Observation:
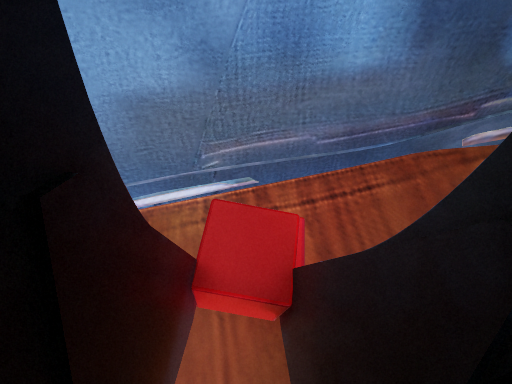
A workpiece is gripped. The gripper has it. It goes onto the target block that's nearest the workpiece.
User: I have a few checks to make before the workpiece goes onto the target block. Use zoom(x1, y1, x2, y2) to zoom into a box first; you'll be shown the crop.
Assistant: zoom(90, 84, 390, 384)
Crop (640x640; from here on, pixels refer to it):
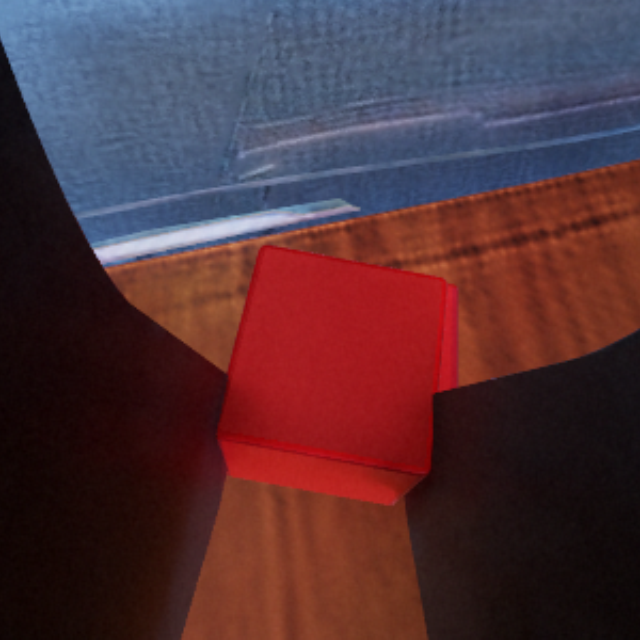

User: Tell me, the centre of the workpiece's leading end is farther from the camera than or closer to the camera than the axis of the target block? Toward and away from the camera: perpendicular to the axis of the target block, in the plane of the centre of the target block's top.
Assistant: Closer

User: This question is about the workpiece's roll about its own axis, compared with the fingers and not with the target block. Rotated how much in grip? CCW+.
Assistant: -5°

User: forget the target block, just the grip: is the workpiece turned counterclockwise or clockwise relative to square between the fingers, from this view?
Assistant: clockwise

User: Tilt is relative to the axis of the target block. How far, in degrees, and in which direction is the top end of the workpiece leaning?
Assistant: 9° to the right

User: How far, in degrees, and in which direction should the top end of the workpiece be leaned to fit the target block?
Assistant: 9° to the left

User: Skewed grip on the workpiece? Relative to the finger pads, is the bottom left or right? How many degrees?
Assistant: 0°

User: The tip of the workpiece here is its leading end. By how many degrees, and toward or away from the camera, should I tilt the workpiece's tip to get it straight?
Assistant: 5 degrees, toward the camera.

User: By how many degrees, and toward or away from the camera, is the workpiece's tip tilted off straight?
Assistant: 5 degrees, away from the camera.

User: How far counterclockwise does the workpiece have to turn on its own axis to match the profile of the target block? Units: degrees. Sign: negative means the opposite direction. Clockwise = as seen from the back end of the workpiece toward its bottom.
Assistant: 4

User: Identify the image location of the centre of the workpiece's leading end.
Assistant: (324, 405)

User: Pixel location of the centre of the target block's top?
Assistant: (388, 341)

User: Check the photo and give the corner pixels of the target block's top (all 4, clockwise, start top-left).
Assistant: (326, 276), (458, 281), (458, 414), (311, 405)

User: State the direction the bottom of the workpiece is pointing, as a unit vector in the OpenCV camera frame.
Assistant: [-0.11, 0.49, 0.86]

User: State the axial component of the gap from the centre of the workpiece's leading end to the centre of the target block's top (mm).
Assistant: 14.1 mm

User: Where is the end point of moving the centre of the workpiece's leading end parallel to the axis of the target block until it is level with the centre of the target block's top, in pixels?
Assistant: (331, 428)
